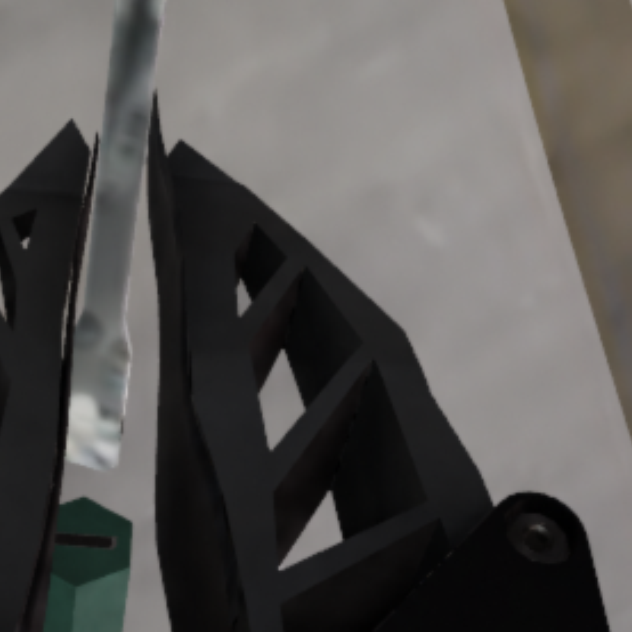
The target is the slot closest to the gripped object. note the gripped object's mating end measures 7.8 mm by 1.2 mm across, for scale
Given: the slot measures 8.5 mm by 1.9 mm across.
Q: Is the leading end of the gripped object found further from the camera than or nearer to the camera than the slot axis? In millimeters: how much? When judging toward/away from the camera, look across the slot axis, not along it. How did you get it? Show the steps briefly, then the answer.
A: Leading end at (86, 465), slot at (80, 540)
Gap along the axis ≈ 19.2 mm
Pushed straight in, it lands at (76, 563)
Its miss has a component of 23.7 px nearer to the camera
Scale that way ≈ 5.86 px/mm
Offset = 23.7 / 5.86 = 4.0 mm
Final answer: Nearer, 4.0 mm
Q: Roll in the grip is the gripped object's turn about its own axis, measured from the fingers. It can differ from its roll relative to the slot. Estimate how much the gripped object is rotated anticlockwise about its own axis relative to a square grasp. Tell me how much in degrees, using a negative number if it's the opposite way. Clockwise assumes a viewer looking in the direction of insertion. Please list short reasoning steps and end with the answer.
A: Across its leading end, its midline runs from (57, 456) to (115, 473)
Square in the fingers, that would run from (55, 463) to (117, 466)
So it's rolled about 20° clockwise
Final answer: -20
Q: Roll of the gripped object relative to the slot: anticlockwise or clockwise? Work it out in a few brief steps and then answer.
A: Across its leading end, its midline runs from (57, 456) to (115, 473)
Matched to the slot, that would run from (55, 462) to (117, 467)
So it's rolled about 17° clockwise
Final answer: Clockwise
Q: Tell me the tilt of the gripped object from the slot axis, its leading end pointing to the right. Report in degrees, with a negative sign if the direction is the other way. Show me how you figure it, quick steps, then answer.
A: Leading end at (86, 465)
50 mm back along its center line: (125, 122)
If it were straight, that would be at (118, 140)
The difference has a component of 5.5 px to the right
At about 9.42 px/mm, that's 5.5 / 9.42 = 0.6 mm
Its rear end leans asin(0.6 / 50) = 1° that way, so its leading end points to the left
Final answer: -1
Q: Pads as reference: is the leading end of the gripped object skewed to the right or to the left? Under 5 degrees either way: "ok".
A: ok
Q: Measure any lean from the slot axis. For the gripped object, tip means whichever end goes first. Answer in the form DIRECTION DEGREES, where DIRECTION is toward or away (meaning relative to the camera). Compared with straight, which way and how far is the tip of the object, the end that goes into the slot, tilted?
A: toward 4
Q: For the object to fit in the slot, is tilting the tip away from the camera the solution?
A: Yes
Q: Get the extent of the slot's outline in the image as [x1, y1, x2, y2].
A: [49, 532, 111, 547]
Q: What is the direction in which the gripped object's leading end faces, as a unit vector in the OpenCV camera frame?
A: [-0.14, 0.82, 0.56]
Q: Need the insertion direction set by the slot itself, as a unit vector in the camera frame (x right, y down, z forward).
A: [-0.13, 0.78, 0.62]
